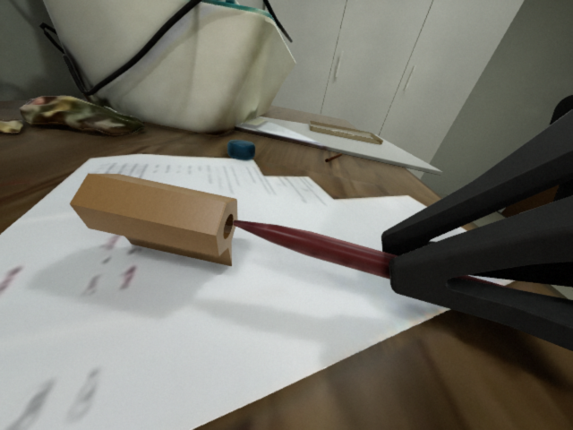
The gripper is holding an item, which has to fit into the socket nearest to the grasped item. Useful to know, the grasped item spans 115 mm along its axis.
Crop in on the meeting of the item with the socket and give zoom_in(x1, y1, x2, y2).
zoom_in(190, 160, 330, 300)
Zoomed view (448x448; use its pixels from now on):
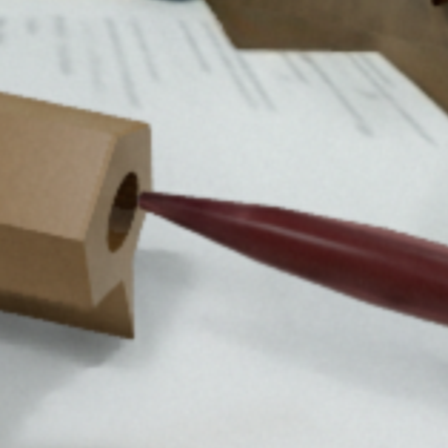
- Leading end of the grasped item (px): (136, 197)
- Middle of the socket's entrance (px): (123, 211)
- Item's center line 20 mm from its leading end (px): (298, 243)
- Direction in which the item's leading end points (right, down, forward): [-0.96, -0.27, 0.01]
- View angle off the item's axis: 75.3 degrees
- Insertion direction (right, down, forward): [-0.98, -0.21, 0.02]
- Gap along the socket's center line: 2.5 mm
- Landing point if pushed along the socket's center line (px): (116, 193)
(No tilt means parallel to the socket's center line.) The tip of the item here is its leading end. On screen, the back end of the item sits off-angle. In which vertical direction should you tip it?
Up
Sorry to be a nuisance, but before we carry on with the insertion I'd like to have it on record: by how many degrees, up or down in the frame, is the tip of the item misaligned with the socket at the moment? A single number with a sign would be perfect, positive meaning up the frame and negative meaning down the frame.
+3.5°
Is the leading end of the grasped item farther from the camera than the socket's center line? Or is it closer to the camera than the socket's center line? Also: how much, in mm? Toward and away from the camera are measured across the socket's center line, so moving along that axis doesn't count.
4.6 mm closer
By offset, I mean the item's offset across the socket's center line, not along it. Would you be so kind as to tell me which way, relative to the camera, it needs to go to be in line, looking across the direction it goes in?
Away from the camera
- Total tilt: 3.8 degrees
